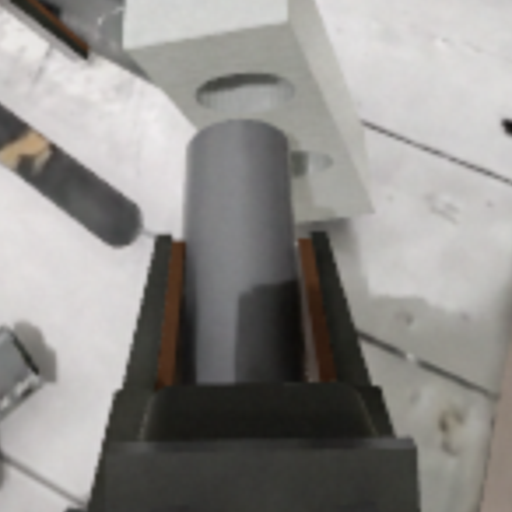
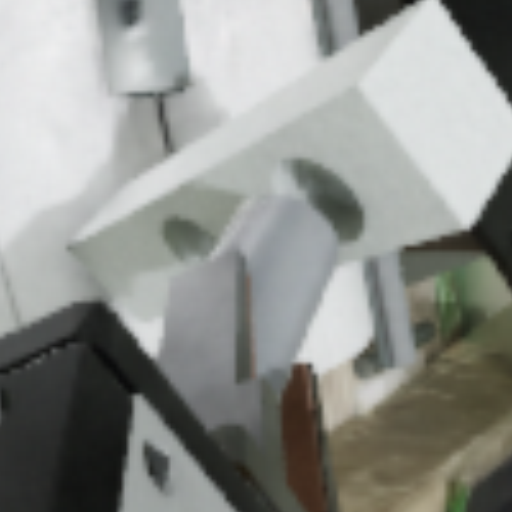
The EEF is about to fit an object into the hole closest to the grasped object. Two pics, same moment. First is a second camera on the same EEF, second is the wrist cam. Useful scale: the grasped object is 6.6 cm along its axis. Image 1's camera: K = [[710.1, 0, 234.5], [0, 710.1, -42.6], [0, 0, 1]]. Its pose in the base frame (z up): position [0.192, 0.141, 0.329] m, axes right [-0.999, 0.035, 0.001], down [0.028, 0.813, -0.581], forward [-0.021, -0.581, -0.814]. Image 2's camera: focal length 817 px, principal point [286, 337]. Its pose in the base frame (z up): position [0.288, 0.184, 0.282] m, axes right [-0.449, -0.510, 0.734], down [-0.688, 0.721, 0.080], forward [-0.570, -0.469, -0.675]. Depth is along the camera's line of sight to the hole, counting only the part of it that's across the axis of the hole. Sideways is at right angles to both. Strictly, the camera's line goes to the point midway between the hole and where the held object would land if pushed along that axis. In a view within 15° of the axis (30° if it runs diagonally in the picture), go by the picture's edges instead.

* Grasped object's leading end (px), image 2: [287, 238]
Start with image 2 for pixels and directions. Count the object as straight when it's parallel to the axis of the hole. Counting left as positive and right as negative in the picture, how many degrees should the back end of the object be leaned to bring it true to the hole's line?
8.3°
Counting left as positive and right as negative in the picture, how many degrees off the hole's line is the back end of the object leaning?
-8.3°
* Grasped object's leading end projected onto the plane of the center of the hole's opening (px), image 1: [235, 89]
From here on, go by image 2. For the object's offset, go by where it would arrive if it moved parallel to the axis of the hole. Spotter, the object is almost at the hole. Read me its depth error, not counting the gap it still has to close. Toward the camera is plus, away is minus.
+4.1 mm
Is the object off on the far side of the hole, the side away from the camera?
No
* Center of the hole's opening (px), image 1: [245, 94]
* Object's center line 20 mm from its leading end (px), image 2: [261, 292]
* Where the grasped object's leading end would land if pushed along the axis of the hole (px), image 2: [322, 193]
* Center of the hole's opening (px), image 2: [317, 202]
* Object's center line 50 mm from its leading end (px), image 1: [243, 344]
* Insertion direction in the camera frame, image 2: [0.51, -0.72, 0.47]
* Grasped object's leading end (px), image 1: [237, 149]
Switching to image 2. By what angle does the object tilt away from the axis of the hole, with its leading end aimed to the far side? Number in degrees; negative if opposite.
+12.9
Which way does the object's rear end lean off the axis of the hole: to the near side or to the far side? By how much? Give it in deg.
Near side, 12.9°
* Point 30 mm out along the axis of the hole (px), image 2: [257, 280]
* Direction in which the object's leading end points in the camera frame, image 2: [0.30, -0.71, 0.64]
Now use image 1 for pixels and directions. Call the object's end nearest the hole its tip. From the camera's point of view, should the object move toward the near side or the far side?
Toward the far side.
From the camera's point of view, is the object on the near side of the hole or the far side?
The near side.
